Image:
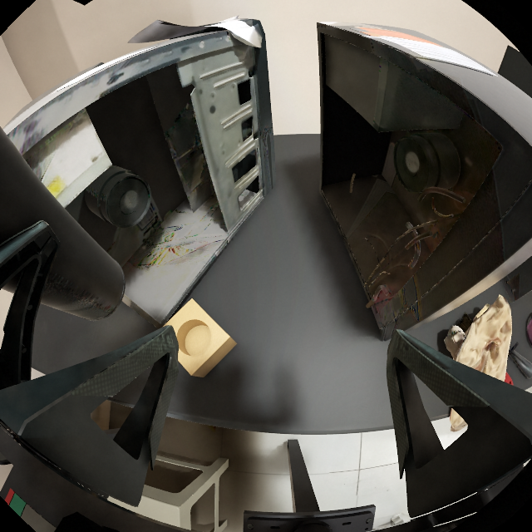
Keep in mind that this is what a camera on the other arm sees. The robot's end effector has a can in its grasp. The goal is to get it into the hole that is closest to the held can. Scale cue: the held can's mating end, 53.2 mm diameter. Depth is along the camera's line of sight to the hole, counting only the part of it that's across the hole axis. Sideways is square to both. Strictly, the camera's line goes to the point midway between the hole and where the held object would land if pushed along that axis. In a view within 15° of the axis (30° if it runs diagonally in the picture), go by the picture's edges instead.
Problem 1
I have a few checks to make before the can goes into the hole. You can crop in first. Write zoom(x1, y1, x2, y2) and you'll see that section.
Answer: zoom(0, 130, 310, 440)
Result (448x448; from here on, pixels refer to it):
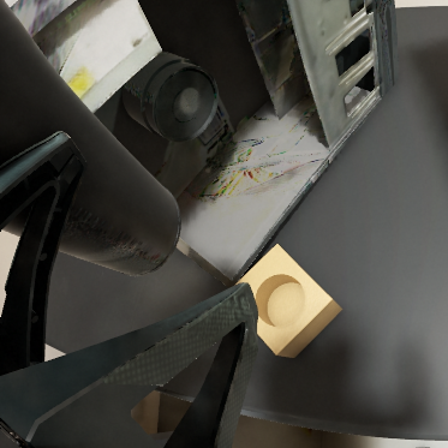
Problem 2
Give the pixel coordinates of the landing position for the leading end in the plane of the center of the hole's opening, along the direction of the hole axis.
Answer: [264, 304]
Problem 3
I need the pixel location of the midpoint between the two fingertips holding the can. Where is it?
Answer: [33, 110]
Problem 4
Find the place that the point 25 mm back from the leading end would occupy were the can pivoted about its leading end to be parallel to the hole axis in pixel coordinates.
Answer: [110, 207]
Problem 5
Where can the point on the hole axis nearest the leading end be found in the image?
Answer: [162, 219]
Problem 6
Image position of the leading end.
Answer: [139, 228]
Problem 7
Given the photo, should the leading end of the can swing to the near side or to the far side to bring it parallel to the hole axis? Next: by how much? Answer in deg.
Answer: 17° to the near side
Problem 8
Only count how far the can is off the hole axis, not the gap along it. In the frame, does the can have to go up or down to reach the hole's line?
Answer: It has to go up in the frame.
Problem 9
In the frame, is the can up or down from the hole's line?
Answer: It's down from the line in the frame.
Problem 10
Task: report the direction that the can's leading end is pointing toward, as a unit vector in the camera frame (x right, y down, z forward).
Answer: [-0.18, 0.32, 0.93]
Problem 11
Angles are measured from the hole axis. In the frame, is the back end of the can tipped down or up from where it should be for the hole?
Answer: down
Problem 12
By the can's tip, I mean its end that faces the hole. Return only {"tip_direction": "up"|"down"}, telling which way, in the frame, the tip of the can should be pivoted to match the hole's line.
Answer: {"tip_direction": "down"}
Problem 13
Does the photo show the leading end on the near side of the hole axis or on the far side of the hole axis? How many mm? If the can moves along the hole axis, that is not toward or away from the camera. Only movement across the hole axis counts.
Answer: 12 mm to the far side
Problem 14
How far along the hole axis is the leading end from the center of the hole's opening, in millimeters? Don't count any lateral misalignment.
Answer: Unclear at this size: roughly 165 to 201 mm. A closer look would help.
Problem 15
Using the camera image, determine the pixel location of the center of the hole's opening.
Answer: [279, 300]
